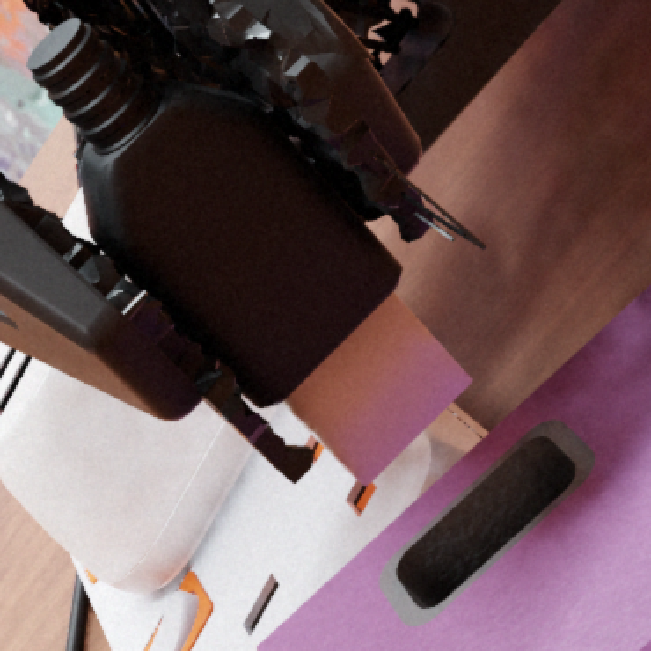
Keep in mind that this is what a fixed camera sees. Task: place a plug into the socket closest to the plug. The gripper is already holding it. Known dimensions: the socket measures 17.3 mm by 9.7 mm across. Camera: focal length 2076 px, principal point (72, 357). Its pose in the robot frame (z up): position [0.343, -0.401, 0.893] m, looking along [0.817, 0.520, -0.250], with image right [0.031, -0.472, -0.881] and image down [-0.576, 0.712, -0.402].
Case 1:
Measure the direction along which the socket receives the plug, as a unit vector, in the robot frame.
[-0.07, 0.32, -0.95]
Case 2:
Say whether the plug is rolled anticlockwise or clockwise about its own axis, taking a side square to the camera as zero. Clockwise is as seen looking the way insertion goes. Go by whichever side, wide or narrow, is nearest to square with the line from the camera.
Anticlockwise
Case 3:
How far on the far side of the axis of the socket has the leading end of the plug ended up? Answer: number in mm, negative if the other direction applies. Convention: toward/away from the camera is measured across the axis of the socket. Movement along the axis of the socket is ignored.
-1
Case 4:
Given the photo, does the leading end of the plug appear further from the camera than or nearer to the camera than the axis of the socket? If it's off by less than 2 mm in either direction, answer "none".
none
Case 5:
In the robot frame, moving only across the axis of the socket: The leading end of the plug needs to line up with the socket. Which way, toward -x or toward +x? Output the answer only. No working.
+x
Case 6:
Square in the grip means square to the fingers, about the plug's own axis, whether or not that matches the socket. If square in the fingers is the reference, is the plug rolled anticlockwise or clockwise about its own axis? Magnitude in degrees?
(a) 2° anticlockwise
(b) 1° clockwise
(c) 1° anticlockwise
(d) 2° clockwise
d
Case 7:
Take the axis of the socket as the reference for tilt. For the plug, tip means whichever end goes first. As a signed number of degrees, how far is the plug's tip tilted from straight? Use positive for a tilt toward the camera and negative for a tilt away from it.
-3°
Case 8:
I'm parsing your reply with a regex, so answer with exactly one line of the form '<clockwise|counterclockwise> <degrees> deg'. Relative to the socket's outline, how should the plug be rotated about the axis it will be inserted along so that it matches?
clockwise 7 deg
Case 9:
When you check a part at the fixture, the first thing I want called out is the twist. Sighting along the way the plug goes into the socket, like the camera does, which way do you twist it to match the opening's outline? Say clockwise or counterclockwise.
clockwise
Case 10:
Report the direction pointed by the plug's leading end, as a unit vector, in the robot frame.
[-0.02, 0.36, -0.93]
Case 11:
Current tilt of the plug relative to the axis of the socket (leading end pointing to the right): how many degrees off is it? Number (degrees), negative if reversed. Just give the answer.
-1
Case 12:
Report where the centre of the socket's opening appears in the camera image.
(483, 521)
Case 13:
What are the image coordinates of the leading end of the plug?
(408, 424)
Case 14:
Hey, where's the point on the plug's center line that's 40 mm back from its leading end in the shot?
(83, 75)
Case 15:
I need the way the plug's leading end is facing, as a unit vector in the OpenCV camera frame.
[0.65, 0.64, 0.40]
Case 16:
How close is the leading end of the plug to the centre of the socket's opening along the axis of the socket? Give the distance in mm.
12 mm
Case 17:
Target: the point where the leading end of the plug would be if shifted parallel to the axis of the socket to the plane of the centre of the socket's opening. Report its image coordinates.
(499, 518)
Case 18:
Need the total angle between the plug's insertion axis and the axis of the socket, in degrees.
4°
